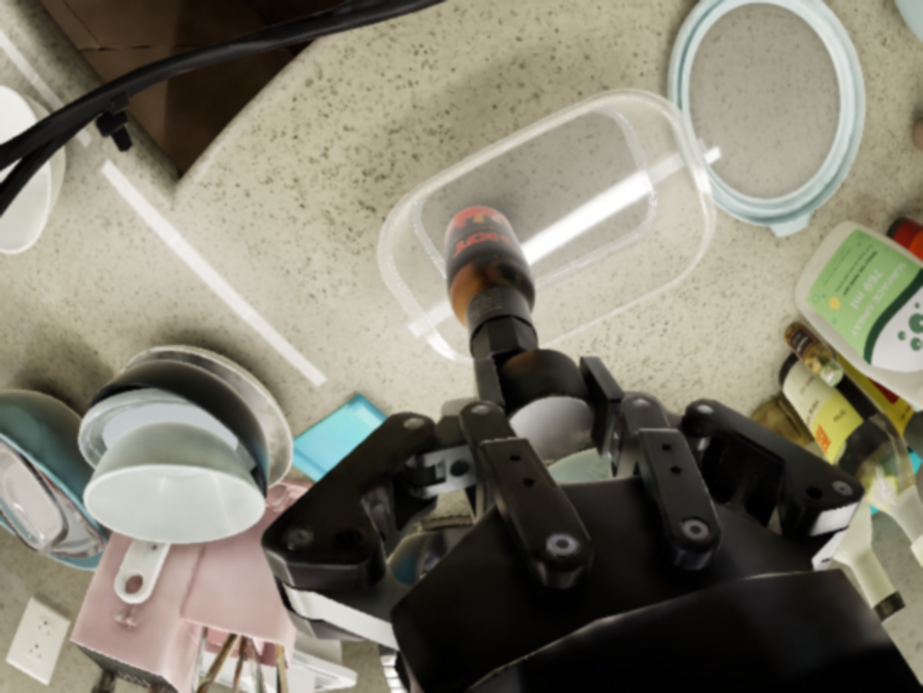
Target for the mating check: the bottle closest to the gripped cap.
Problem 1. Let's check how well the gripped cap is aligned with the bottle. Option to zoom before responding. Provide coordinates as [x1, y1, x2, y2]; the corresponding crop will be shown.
[410, 290, 600, 480]
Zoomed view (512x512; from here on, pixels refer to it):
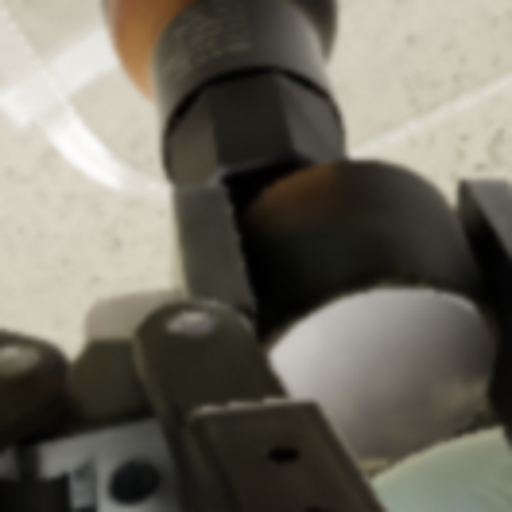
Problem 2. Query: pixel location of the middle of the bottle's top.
(272, 232)
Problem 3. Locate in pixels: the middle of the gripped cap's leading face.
(342, 257)
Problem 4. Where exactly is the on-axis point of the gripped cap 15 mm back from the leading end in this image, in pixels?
(361, 330)
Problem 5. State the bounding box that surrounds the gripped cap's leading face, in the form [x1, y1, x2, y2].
[223, 157, 459, 346]
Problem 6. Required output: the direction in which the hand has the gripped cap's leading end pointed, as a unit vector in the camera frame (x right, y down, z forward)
[-0.04, -0.56, 0.83]
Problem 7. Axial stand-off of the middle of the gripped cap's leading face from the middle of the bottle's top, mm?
9.4 mm
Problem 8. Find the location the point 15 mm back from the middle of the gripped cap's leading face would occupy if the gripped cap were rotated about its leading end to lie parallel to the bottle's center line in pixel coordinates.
(362, 330)
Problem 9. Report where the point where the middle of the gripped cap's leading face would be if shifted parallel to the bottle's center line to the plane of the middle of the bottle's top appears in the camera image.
(331, 216)
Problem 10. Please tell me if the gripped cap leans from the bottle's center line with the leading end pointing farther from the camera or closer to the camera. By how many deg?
0°
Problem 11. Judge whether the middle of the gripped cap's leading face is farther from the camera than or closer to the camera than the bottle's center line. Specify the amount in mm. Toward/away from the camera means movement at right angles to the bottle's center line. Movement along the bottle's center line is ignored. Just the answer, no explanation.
0.1 mm closer
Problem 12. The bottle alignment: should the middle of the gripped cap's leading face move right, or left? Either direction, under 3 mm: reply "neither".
left
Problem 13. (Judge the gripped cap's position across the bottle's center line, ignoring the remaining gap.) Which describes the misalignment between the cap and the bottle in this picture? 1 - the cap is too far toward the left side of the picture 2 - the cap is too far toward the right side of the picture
2
